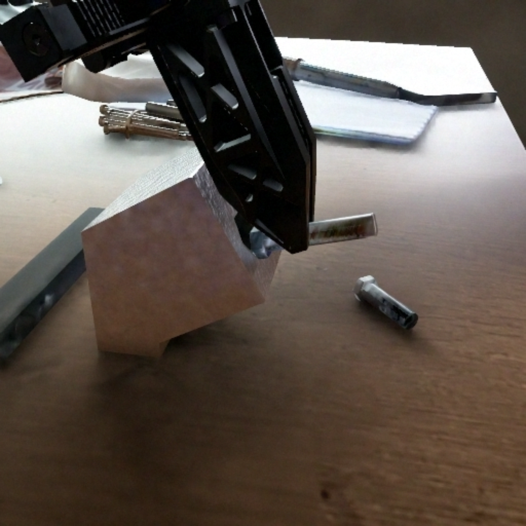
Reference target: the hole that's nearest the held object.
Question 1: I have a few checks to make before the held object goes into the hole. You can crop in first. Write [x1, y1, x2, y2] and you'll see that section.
[230, 130, 410, 310]
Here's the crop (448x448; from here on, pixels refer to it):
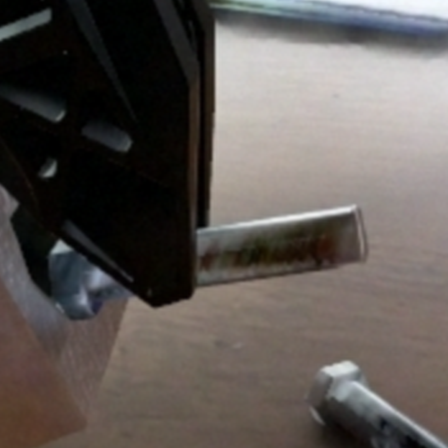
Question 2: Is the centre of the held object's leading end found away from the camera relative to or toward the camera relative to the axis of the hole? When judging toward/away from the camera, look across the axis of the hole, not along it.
Toward
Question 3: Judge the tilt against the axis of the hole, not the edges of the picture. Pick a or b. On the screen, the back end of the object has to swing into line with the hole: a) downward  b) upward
b
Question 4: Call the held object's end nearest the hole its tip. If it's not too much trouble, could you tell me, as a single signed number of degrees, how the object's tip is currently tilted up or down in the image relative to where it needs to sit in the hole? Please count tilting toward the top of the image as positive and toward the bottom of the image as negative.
+14°
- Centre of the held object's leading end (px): [63, 278]
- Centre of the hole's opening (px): [44, 254]
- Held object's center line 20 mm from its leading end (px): [204, 257]
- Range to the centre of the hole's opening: 20.1 cm
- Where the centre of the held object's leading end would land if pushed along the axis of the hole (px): [47, 285]
